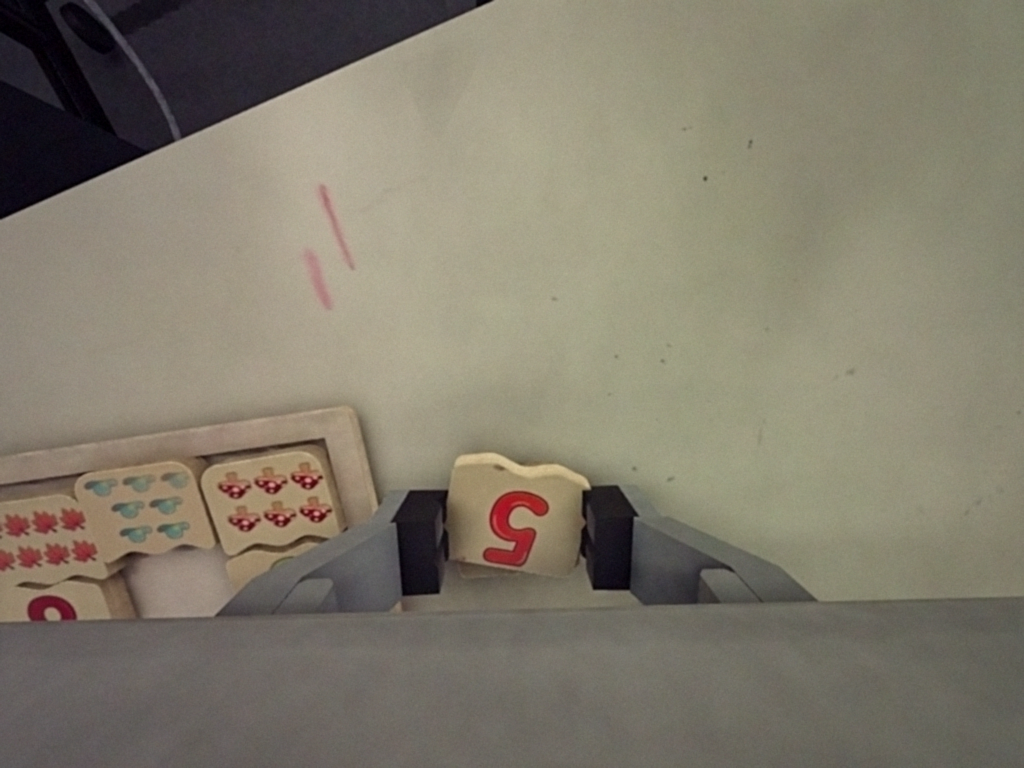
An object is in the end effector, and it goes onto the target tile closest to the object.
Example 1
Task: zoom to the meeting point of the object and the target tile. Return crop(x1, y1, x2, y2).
crop(360, 340, 670, 650)
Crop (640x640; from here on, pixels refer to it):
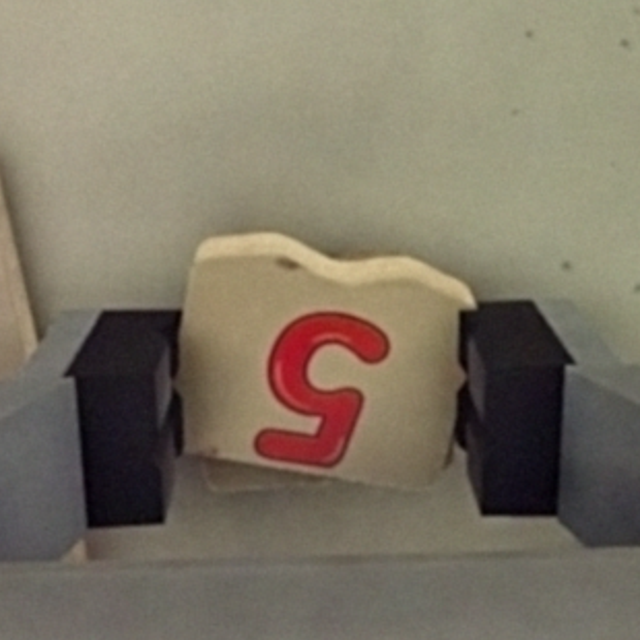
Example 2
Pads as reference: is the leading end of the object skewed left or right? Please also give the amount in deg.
0°
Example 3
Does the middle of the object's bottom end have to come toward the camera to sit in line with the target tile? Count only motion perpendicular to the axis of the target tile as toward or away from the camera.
No
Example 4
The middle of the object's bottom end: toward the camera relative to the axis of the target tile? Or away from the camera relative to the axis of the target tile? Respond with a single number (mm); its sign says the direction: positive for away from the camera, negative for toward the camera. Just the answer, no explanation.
-9
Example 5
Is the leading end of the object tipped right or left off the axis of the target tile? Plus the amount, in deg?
0°
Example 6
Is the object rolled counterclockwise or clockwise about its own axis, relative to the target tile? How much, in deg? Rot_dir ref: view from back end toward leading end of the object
Clockwise, 17°
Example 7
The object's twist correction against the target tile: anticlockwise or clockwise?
The twist correction is anticlockwise.
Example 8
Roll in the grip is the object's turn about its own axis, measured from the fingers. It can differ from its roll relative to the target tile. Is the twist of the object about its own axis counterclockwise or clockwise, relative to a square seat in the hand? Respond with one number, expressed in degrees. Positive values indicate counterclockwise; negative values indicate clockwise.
-12
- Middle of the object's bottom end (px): [319, 345]
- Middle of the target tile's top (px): [321, 392]
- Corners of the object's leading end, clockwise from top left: [203, 219], [477, 270], [428, 461], [168, 417]
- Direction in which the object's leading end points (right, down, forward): [-0.01, -0.18, 0.98]
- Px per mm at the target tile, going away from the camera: 6.6
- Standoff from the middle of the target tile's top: 3 mm
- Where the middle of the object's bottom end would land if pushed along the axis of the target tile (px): [319, 332]
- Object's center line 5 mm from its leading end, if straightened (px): [320, 366]
